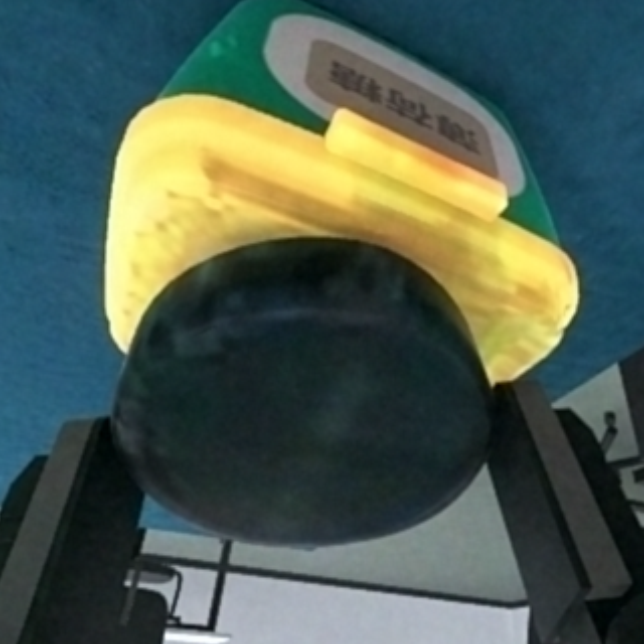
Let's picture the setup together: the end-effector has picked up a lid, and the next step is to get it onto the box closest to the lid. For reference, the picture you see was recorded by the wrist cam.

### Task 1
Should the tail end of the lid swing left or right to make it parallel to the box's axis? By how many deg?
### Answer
7° left
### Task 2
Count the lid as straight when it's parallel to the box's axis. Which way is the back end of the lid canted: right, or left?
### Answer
It's canted right.
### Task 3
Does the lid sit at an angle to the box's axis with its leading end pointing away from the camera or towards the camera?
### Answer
Away
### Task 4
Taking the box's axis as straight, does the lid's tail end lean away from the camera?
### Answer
No
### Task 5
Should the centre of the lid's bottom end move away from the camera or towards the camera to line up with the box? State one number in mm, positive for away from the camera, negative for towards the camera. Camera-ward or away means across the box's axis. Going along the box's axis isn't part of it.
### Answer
3.1
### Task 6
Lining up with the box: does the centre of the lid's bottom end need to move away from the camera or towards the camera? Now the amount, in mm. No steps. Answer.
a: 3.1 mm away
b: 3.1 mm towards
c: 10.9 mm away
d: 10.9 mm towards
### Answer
a
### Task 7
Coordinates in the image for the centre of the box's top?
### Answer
(326, 345)
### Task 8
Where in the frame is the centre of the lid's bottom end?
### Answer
(314, 393)
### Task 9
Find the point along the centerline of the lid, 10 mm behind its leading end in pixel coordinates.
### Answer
(315, 435)
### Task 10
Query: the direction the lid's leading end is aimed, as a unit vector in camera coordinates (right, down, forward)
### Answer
[-0.10, -0.68, 0.73]
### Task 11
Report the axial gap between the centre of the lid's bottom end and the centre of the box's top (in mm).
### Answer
13.2
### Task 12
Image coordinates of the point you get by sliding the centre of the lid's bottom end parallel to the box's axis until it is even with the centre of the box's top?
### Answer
(321, 336)
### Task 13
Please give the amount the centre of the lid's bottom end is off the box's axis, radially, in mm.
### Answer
3.3
